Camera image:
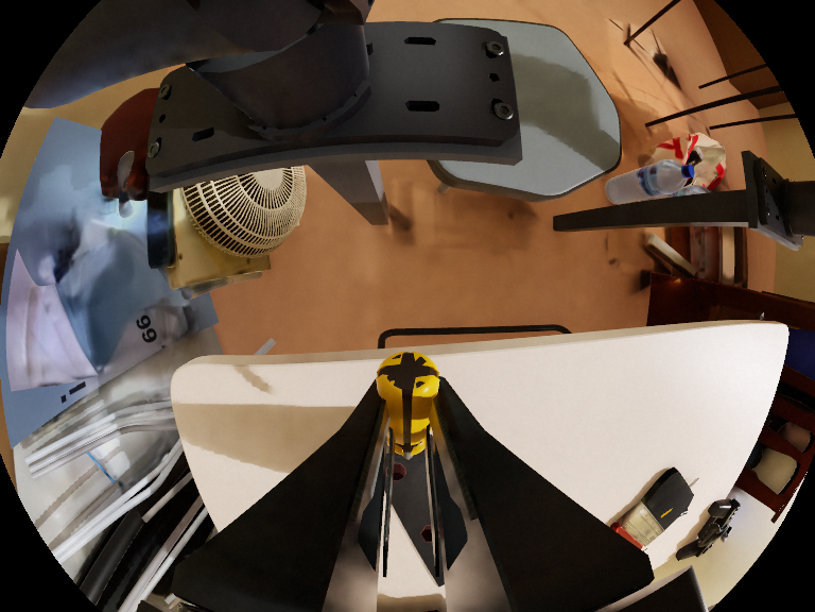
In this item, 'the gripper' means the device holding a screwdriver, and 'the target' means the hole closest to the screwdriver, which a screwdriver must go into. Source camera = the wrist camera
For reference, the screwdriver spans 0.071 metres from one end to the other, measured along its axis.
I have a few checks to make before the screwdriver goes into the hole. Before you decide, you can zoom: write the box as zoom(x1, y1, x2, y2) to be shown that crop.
zoom(350, 400, 460, 510)
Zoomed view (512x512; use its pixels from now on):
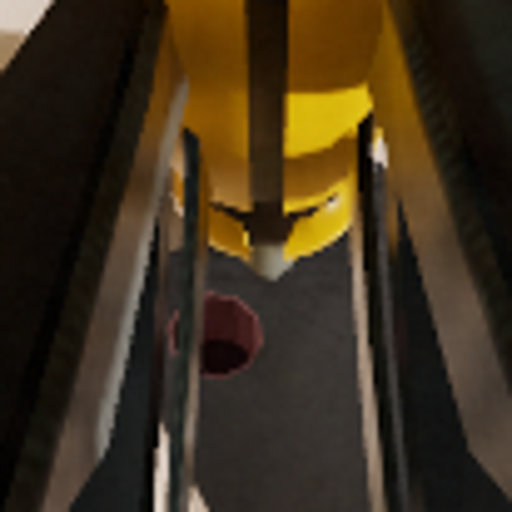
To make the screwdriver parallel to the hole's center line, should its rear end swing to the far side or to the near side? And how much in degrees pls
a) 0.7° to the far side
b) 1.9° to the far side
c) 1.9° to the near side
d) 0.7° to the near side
b
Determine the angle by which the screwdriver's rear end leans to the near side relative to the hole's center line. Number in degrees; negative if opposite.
+1.9
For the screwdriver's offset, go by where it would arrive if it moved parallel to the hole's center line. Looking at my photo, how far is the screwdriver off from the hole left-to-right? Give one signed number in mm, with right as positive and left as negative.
+5.7 mm
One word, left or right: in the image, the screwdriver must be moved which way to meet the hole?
left
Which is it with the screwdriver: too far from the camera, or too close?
Too far from the camera, 5.2 mm.
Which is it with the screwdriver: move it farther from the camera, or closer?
Move it closer to the camera, 5.2 mm.
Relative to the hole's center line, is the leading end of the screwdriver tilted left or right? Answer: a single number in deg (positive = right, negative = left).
+0.5
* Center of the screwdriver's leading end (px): (269, 264)
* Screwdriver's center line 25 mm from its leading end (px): (267, 174)
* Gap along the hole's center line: 7.4 mm
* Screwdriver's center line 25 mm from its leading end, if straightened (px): (269, 165)
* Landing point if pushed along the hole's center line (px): (268, 287)
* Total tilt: 2.0°
